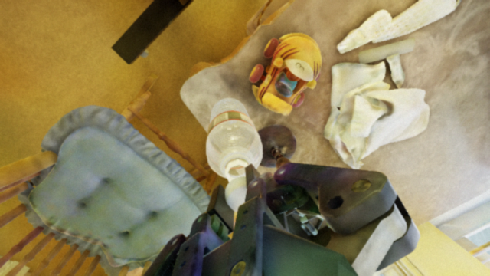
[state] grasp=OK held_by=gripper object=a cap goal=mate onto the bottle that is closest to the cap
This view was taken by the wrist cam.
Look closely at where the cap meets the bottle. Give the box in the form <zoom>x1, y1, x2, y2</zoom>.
<zoom>190, 140, 290, 240</zoom>
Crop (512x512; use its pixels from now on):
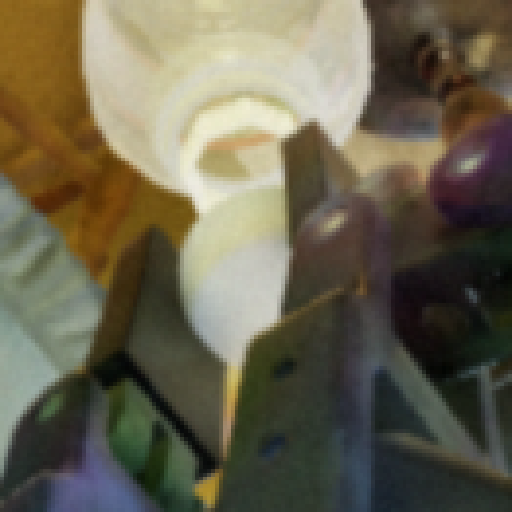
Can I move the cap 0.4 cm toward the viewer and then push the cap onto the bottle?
Yes. It's already straight, so go ahead.
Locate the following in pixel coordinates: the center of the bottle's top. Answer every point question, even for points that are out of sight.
x=247, y=174
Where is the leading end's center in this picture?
x=267, y=259
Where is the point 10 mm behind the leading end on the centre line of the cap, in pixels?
x=274, y=302
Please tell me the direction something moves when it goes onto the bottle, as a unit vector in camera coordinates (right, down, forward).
[-0.12, -0.40, 0.91]
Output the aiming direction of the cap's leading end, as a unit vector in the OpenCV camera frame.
[-0.13, -0.39, 0.91]
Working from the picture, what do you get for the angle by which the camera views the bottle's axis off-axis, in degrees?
34 degrees
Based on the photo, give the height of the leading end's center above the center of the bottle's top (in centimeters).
1.9 cm
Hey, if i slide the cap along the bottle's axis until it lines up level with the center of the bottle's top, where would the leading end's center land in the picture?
x=255, y=190
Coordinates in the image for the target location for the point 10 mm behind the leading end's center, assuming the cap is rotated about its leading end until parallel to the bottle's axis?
x=274, y=302
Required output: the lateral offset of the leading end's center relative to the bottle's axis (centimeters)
0.4 cm
